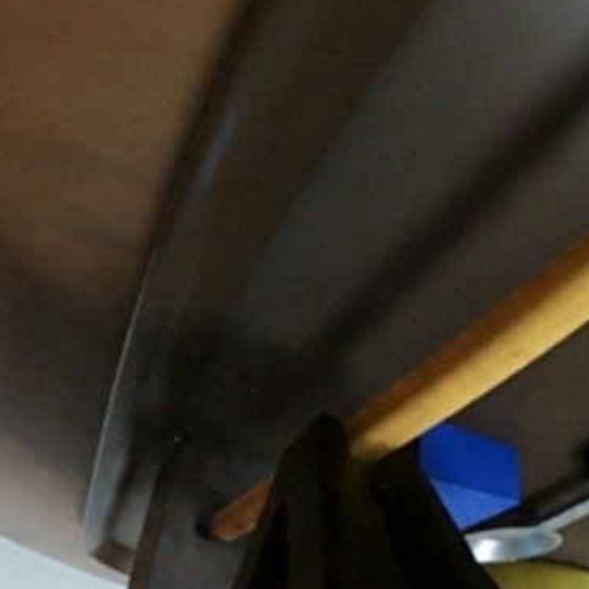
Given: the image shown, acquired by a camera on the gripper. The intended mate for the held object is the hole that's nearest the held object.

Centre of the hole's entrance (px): (209, 525)
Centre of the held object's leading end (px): (223, 527)
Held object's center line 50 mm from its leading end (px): (313, 471)
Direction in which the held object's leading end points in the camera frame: [-0.56, 0.57, 0.60]
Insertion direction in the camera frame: [-0.56, 0.56, 0.61]
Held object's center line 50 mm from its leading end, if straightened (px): (310, 474)
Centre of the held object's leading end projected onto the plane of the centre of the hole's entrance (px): (222, 527)
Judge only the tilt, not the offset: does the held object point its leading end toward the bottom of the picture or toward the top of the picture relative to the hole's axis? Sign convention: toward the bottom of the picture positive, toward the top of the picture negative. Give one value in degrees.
1
